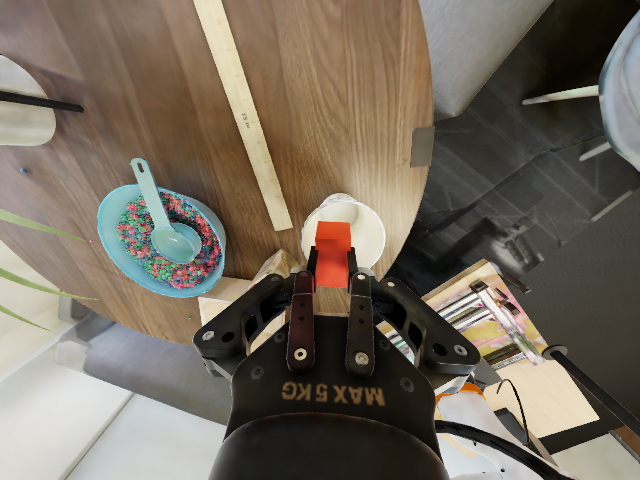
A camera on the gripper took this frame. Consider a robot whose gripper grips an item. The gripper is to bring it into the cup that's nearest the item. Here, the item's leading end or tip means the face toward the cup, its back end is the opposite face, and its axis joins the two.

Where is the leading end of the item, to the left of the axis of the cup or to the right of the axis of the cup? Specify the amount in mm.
left, 9 mm

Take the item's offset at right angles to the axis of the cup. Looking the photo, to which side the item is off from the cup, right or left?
Left

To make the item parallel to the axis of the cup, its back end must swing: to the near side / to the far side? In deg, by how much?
near side, 11°

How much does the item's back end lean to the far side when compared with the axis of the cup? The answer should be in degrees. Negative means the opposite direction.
11
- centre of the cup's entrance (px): (342, 241)
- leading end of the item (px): (333, 246)
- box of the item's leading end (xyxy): [317, 220, 350, 267]
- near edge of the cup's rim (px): (340, 202)
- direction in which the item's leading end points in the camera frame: [0.07, -0.57, 0.82]
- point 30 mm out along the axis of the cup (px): (343, 255)
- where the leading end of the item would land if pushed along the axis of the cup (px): (333, 242)
